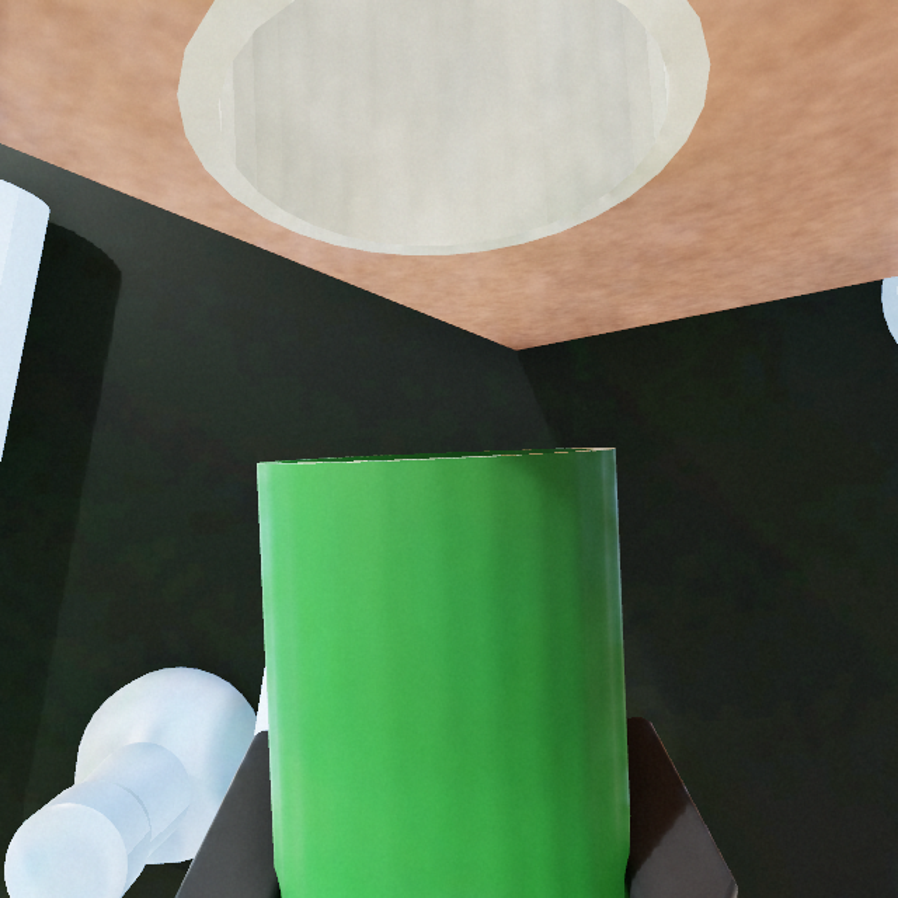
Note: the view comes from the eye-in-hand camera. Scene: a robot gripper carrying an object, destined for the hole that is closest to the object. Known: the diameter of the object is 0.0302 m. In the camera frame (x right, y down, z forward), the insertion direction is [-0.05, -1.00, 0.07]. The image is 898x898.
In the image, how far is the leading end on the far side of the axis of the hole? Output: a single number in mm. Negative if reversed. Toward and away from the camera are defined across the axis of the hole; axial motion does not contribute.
+4.9

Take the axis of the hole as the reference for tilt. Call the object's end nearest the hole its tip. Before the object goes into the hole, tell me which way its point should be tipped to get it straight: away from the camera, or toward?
Away

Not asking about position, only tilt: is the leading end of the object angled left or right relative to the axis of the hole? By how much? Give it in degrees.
right, 1 degree
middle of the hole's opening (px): (445, 155)
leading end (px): (436, 454)
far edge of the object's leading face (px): (439, 452)
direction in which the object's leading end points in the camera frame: [-0.04, -1.00, -0.01]
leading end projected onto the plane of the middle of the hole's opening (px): (422, 188)
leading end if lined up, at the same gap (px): (461, 450)
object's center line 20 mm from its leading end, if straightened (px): (449, 686)
